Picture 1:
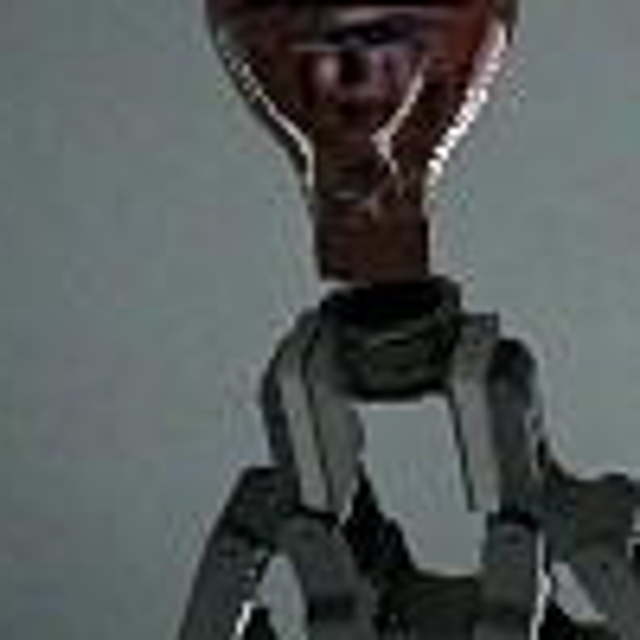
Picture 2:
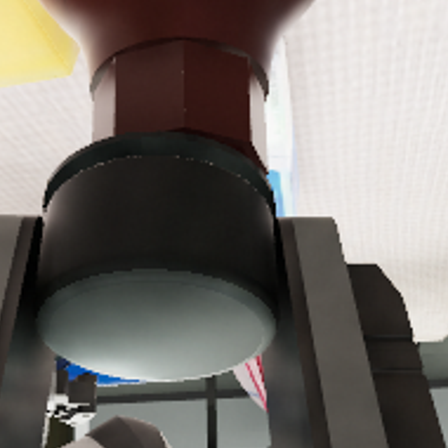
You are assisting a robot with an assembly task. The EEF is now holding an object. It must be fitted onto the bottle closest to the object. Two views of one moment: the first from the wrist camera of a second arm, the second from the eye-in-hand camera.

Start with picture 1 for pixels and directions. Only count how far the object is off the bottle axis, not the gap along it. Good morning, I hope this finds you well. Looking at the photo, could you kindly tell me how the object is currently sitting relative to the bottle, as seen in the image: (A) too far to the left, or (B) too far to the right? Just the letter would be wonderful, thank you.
B

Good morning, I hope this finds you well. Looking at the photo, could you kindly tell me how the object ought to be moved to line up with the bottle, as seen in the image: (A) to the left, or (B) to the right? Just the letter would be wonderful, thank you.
A

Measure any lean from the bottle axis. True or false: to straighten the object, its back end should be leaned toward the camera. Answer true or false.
true

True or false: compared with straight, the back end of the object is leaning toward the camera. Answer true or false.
false

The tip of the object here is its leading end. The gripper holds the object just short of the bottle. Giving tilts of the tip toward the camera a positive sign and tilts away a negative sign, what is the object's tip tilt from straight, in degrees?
+12.4°

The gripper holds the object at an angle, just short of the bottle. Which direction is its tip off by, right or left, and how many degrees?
Left, 5.4 degrees

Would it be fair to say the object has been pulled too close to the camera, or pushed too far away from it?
pushed

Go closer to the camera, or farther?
Closer.

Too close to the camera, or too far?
Too far.
